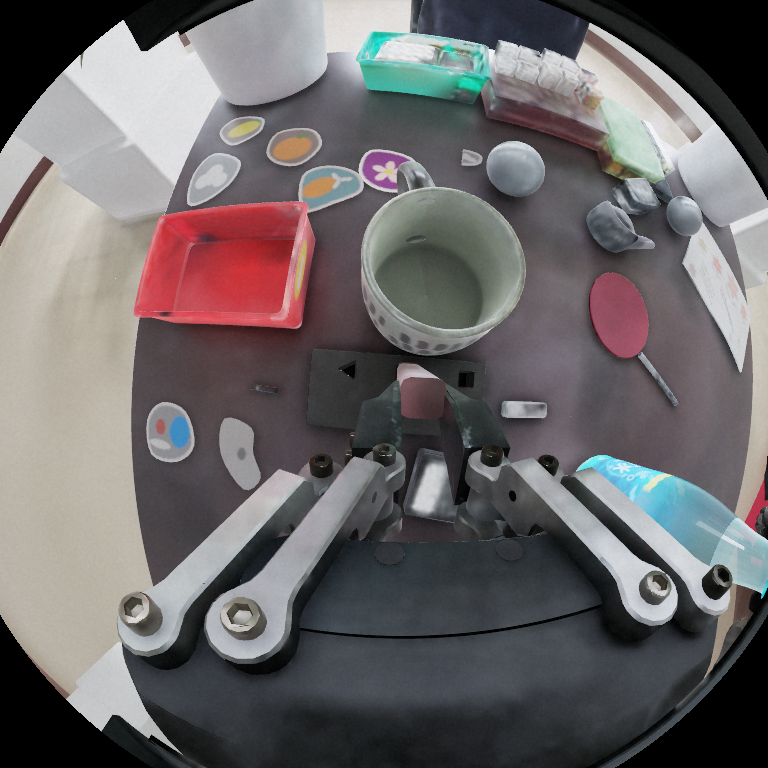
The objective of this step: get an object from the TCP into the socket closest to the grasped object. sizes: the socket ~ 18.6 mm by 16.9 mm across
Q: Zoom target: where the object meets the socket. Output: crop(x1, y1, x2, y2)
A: crop(360, 310, 460, 410)
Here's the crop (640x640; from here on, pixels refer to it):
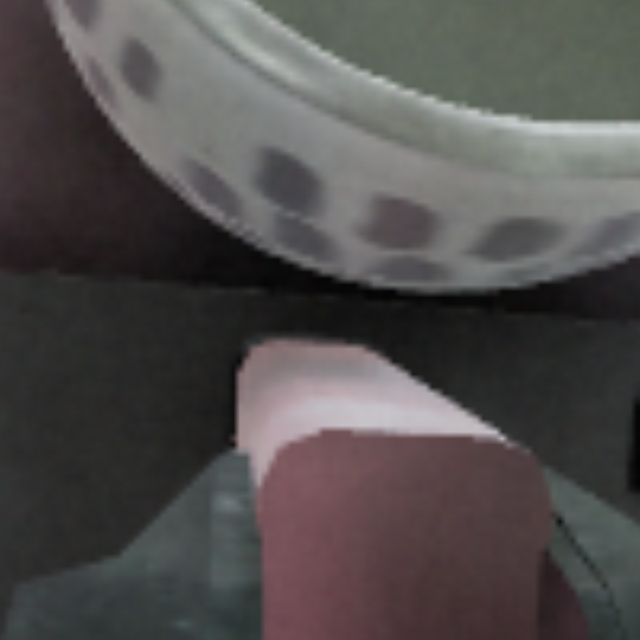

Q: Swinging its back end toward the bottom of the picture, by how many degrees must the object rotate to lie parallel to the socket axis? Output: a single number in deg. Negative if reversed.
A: -7

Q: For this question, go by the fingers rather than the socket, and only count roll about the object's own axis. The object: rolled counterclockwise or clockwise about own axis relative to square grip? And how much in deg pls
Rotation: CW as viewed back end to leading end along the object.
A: clockwise, 1°
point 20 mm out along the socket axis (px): (328, 401)
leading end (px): (311, 409)
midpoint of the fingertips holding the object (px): (368, 492)
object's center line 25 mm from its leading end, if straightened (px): (332, 397)

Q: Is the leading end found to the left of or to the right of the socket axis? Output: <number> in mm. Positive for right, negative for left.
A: 0
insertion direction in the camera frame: [-0.01, 0.01, 1.00]
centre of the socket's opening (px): (311, 410)
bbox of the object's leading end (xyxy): [236, 341, 386, 477]
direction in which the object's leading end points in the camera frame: [0.03, -0.11, 0.99]
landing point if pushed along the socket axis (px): (310, 410)

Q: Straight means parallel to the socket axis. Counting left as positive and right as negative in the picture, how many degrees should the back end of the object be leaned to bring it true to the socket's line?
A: -2°

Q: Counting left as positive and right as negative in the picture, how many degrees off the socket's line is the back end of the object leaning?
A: 2°
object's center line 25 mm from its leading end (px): (322, 428)
